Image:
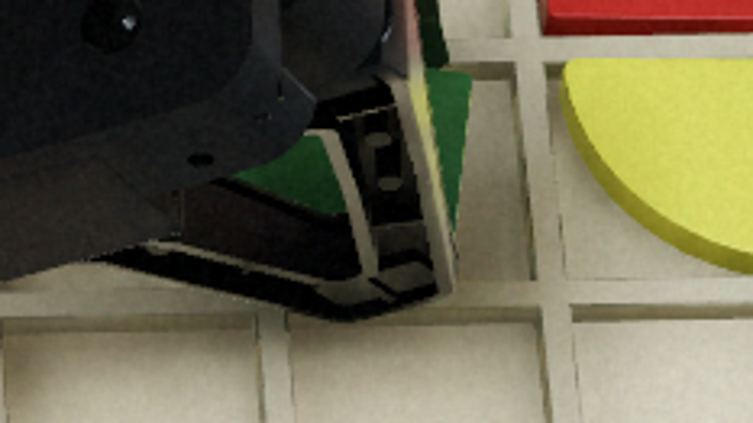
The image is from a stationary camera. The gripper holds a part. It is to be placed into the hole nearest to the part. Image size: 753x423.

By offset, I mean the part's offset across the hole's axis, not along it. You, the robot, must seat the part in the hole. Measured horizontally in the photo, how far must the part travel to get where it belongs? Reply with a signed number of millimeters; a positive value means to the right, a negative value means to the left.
+6.1 mm
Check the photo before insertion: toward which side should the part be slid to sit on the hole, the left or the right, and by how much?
The right, 6.1 mm
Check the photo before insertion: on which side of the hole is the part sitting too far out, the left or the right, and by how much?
The left, 6.1 mm
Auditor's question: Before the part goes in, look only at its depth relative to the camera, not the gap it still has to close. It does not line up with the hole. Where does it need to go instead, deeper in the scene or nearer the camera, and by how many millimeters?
Deeper in the scene, 6.0 mm
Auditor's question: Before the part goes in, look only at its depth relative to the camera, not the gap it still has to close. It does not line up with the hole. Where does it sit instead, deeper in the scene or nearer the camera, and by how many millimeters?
Nearer the camera, 6.0 mm
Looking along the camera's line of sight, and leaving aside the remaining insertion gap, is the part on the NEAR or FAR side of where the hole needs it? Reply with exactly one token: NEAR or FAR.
NEAR
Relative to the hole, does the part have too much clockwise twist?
Yes.
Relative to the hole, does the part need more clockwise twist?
No.
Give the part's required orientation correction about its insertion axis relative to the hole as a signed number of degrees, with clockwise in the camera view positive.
-11°
